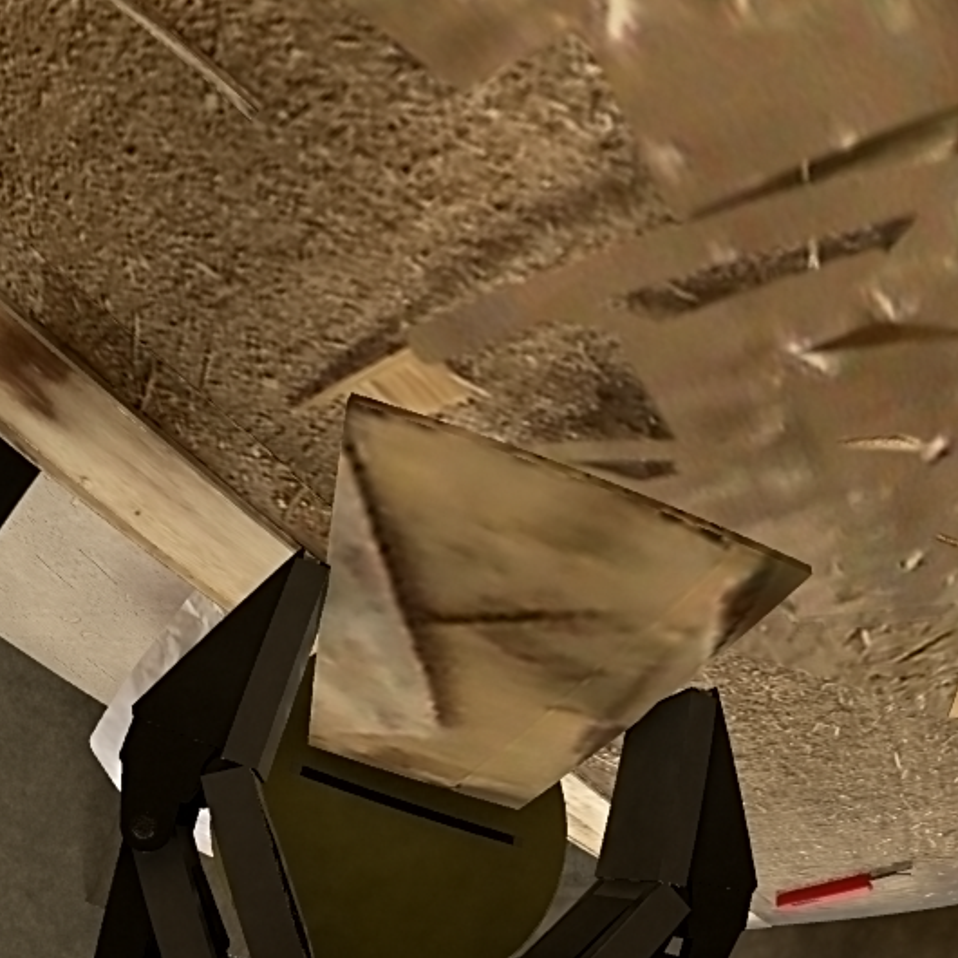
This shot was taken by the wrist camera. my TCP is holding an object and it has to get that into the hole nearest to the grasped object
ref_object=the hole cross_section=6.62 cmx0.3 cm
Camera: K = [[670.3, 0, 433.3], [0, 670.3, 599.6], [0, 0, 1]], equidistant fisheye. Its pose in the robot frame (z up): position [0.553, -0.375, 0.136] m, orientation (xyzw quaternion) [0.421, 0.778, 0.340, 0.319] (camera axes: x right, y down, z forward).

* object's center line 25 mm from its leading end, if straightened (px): (456, 752)

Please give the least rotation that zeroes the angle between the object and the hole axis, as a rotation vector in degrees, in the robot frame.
[0, 7, -9]

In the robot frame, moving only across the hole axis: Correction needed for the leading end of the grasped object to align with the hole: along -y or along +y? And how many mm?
4.0 mm +y

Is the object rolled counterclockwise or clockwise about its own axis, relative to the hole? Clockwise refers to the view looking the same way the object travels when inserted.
clockwise

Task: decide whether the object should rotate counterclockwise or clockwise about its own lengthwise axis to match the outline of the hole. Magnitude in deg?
2 deg counterclockwise

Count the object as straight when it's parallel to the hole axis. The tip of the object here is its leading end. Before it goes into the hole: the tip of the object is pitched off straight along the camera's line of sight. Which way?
Away from the lens

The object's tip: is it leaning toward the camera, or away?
away

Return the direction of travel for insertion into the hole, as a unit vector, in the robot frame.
[1.00, 0.04, 0.00]
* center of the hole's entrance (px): (412, 809)

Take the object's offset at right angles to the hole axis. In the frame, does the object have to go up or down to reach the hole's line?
It has to go down in the frame.
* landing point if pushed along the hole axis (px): (405, 783)
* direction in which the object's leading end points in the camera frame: [-0.28, 0.60, 0.75]
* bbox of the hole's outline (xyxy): [299, 765, 514, 845]
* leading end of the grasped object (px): (416, 776)
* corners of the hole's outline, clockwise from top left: (302, 765), (514, 835), (513, 845), (299, 775)

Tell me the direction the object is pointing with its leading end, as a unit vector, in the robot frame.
[0.97, 0.20, 0.12]

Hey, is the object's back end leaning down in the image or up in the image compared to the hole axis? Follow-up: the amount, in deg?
11 deg up

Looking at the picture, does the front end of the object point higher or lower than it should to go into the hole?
lower
